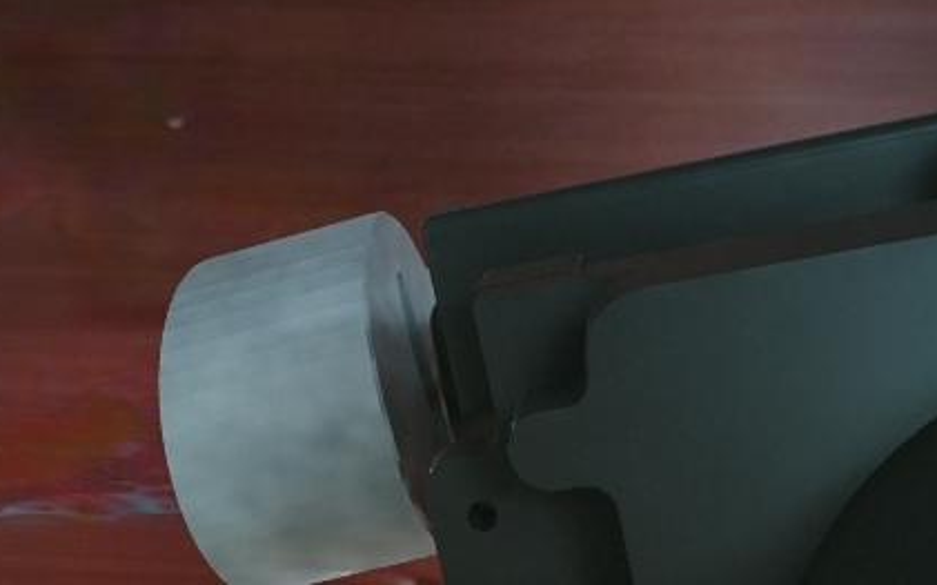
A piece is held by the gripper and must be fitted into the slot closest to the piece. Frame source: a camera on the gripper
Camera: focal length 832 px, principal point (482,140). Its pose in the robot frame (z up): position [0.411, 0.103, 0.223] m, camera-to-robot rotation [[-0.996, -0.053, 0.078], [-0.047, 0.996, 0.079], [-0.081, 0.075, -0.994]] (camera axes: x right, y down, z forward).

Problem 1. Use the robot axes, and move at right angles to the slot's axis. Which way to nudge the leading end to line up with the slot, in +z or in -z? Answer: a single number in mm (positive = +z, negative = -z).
-2.5
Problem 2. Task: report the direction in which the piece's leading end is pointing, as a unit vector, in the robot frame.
[0.96, 0.26, 0.14]
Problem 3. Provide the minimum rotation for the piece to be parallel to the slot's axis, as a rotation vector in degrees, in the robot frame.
[-3, 8, 4]
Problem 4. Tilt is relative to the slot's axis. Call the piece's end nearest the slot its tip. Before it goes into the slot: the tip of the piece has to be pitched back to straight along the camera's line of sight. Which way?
Away from the lens
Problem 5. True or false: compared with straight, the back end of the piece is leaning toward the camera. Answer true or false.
false
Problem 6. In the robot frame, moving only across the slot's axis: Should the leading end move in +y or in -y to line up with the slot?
-y
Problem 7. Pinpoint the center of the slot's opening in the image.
(424,370)
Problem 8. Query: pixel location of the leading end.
(445,398)
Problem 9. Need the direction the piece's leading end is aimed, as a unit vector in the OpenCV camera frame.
[-0.98, 0.22, -0.04]
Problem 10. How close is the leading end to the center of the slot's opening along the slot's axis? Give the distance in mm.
2.8 mm
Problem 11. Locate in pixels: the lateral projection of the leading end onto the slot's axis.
(438,366)
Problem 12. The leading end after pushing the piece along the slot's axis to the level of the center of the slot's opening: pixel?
(430,402)
